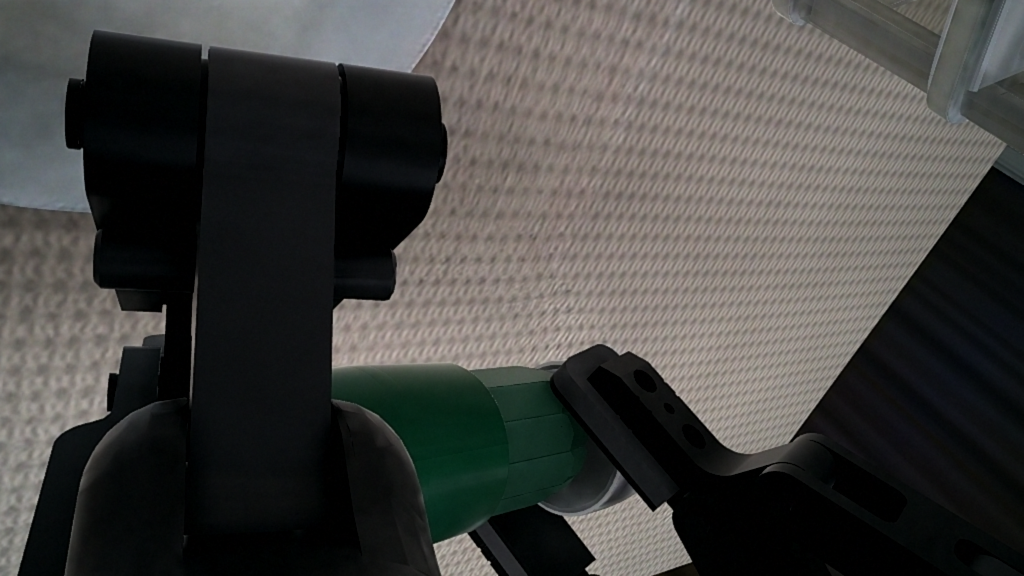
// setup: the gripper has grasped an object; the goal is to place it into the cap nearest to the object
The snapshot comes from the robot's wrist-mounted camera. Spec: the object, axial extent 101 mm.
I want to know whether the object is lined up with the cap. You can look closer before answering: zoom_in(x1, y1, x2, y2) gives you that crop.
zoom_in(220, 196, 600, 576)
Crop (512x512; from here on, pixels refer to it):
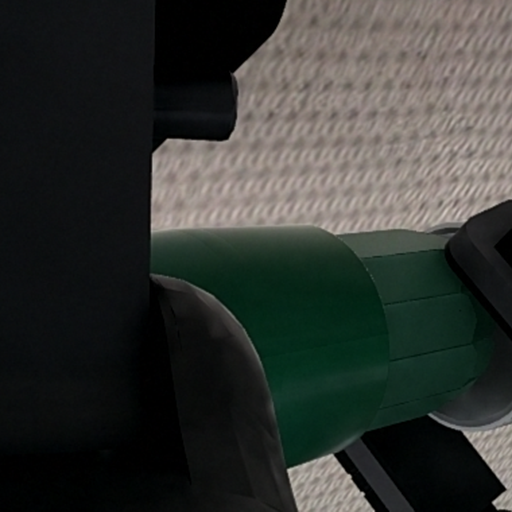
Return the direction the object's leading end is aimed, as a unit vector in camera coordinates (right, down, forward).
[0.67, 0.00, 0.74]
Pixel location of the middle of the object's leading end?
[432, 315]
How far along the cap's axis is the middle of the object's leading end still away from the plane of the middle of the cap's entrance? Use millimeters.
6.5 mm
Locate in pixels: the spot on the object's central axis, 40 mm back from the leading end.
[266, 345]
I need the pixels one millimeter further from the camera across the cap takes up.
4.1
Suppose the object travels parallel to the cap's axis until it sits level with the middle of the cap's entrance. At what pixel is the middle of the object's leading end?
[455, 311]
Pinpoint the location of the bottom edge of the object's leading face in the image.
[448, 399]
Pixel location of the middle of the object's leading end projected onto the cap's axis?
[435, 331]
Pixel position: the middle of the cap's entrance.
[458, 326]
